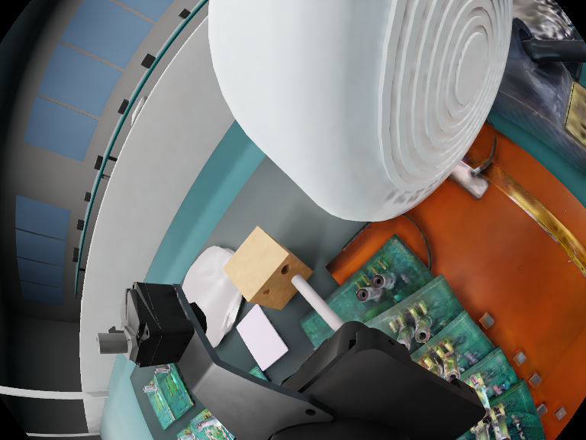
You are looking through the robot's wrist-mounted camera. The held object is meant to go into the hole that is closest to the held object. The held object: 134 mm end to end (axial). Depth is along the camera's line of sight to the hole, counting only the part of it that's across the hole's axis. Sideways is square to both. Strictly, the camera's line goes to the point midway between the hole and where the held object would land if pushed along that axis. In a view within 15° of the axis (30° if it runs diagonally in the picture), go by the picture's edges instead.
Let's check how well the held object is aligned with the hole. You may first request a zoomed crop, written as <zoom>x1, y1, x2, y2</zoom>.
<zoom>240, 250, 340, 350</zoom>
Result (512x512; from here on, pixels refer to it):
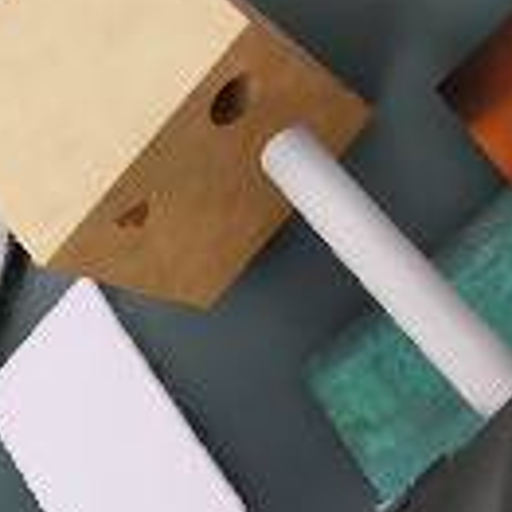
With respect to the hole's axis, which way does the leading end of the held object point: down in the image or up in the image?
up
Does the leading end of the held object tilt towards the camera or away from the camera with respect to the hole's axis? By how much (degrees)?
2 deg away
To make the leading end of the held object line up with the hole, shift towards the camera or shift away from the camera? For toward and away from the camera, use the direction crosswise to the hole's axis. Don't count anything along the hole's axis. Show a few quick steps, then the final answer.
Leading end at (283, 146), hole at (235, 99)
Gap along the axis ≈ 8.3 mm
Pushed straight in, it lands at (251, 117)
Its miss has a component of 24.4 px away from the camera
Scale that way ≈ 2.93 px/mm
Offset = 24.4 / 2.93 = 8.3 mm
So: towards
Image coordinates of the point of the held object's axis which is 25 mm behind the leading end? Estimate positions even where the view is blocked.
(372, 247)
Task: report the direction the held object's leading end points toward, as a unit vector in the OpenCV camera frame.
[-0.56, -0.51, 0.64]
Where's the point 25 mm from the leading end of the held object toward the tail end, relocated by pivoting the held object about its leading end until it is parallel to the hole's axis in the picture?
(384, 238)
